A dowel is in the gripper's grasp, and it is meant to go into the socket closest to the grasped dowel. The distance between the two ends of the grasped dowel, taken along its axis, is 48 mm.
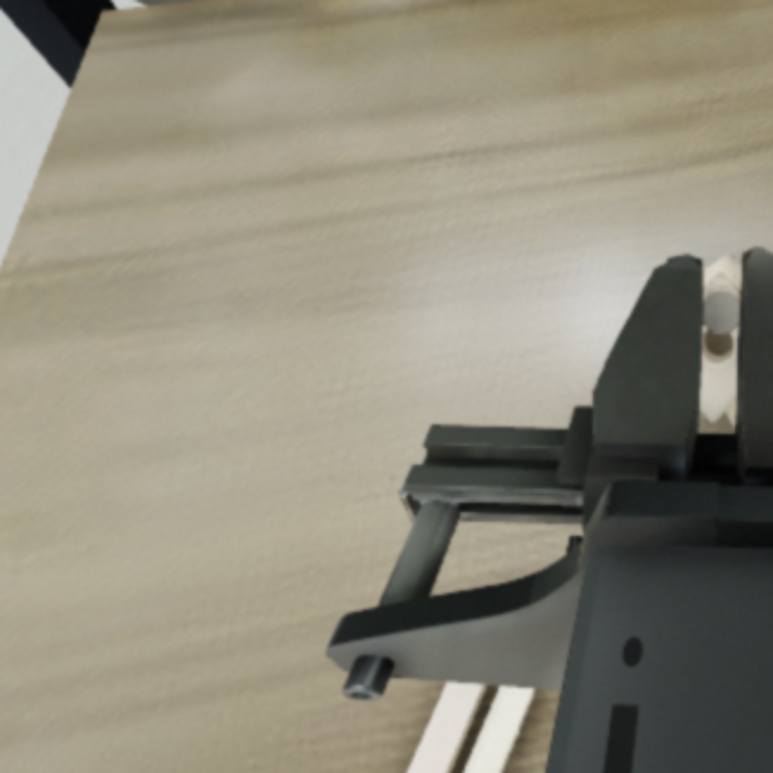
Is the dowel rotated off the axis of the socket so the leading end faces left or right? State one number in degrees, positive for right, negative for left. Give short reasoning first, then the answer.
Leading end at (720, 300)
30 mm back along its center line: (721, 306)
If it were straight, that would be at (719, 300)
The difference has a component of 1.6 px right
At about 3.91 px/mm, that's 1.6 / 3.91 = 0.4 mm
Its back end leans asin(0.4 / 30) = 1° that way, so its leading end points left
Final answer: -1
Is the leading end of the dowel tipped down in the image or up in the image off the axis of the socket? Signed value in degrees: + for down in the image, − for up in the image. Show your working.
Leading end at (720, 300)
30 mm back along its center line: (721, 306)
If it were straight, that would be at (719, 300)
The difference has a component of 6.8 px down in the image
At about 4.31 px/mm, that's 6.8 / 4.31 = 1.6 mm
Its back end leans asin(1.6 / 30) = 3° that way, so its leading end points up in the image
Final answer: -3
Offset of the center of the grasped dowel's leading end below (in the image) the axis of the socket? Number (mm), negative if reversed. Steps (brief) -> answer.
Leading end at (720, 300), socket at (717, 343)
Gap along the axis ≈ 1.4 mm
Pushed straight in, it lands at (720, 300)
Its miss has a component of 43.7 px up in the image
Scale that way ≈ 3.67 px/mm
Offset = 43.7 / 3.67 = 11.9 mm
Final answer: -11.9
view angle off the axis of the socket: 4 degrees
